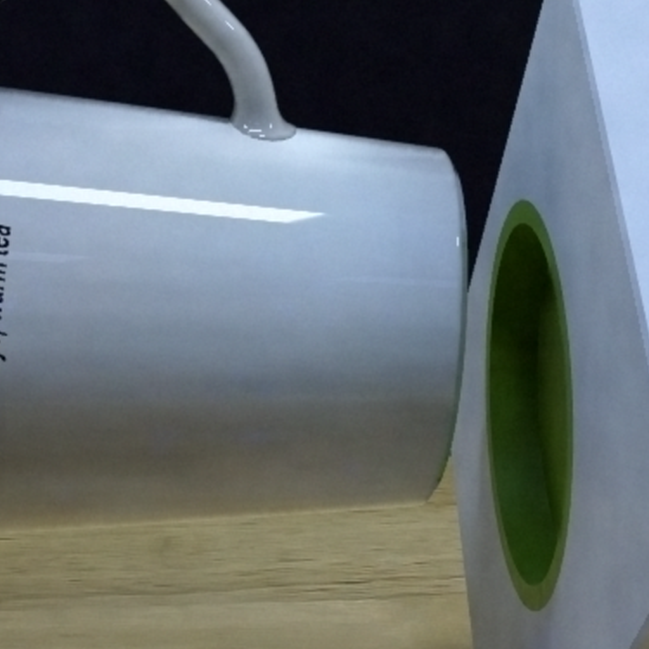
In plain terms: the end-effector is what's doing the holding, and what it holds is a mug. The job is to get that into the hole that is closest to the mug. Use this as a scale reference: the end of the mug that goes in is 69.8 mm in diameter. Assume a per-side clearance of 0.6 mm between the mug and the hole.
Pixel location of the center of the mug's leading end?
(436, 324)
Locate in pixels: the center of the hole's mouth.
(523, 401)
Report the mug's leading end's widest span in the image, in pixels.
352
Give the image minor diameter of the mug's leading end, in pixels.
59
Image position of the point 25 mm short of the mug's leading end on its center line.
(305, 319)
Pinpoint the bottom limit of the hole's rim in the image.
(528, 585)
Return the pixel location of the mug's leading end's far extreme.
(409, 329)
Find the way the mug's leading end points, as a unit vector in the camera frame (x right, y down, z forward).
[0.95, 0.08, 0.30]
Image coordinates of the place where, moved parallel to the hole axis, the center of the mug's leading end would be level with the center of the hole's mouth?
(527, 321)
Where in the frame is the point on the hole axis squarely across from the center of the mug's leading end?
(433, 405)
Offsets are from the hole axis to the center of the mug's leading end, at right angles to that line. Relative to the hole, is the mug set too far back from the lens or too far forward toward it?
Too far forward toward the lens, 5.1 mm.
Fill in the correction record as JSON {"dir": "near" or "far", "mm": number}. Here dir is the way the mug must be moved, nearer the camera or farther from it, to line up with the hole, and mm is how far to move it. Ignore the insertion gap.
{"dir": "far", "mm": 5.1}
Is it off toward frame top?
Yes
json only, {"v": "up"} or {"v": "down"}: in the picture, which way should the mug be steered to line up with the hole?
{"v": "down"}
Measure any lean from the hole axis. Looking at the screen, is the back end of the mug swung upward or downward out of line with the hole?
upward
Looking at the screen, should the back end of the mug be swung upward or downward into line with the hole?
downward
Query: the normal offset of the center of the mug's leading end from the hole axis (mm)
16.4
